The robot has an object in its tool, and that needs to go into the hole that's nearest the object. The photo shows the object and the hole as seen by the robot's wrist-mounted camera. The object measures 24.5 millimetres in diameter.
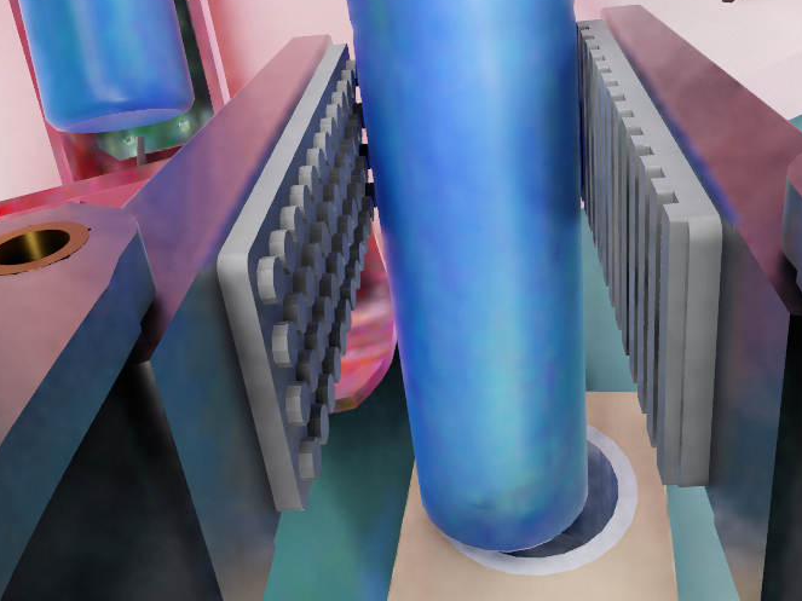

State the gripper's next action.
Tilt the object's tail end 4.9° closer to the camera, pivoting on its leading end. Shift the object 4.2 mm right and 2.3 mm farther from the camera. Then guide it straight in.
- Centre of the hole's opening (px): [531, 485]
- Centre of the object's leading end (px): [504, 494]
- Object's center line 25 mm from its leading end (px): [492, 358]
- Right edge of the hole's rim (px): [617, 480]
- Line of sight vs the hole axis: 40.9°
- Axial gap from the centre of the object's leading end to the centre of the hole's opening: 1.0 mm
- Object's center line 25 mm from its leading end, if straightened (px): [493, 368]
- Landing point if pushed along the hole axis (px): [504, 499]
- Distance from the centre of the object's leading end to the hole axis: 4.8 mm
